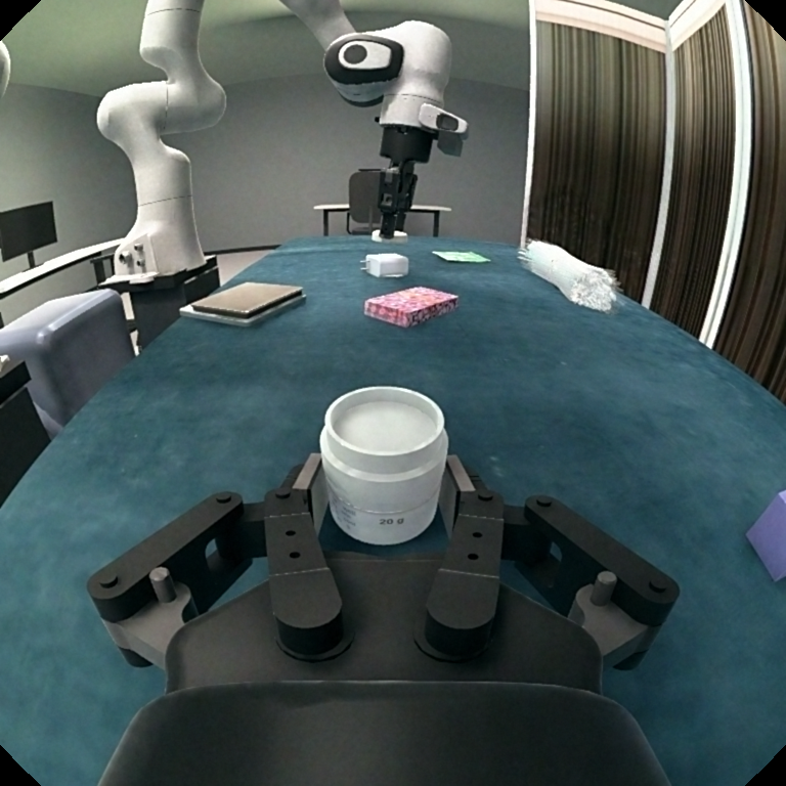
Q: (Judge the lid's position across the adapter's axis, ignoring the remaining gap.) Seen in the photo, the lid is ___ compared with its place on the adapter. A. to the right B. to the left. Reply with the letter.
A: A

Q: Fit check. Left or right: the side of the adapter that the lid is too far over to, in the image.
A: Right

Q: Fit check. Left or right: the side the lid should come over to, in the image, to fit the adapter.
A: Left

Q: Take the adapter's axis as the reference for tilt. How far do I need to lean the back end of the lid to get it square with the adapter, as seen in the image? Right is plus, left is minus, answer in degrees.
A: -3.1°
